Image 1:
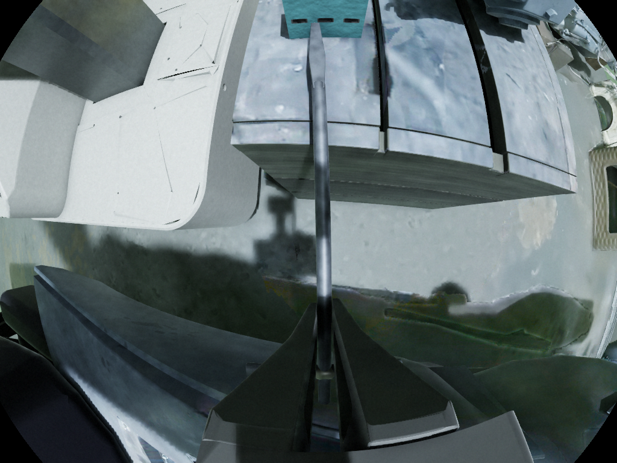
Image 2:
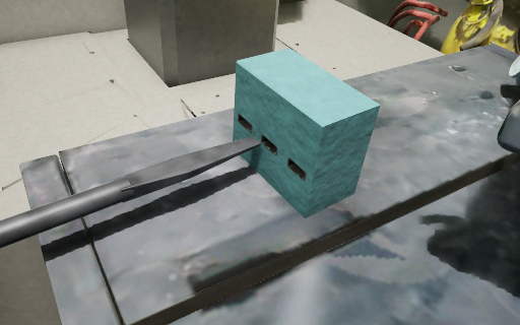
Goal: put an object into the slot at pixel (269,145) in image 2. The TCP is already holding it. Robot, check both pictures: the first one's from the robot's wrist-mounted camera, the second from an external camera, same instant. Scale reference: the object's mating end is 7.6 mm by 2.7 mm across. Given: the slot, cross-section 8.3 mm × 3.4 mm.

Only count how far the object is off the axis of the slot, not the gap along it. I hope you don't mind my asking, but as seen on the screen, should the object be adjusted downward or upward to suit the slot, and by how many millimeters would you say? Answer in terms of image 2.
Downward, 3.0 mm
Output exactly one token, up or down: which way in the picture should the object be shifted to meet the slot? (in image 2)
down
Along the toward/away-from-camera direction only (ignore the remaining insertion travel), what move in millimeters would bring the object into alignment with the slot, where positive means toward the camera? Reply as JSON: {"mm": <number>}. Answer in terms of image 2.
{"mm": 5.6}
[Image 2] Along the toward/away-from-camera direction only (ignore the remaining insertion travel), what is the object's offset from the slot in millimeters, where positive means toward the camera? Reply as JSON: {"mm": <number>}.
{"mm": -5.6}
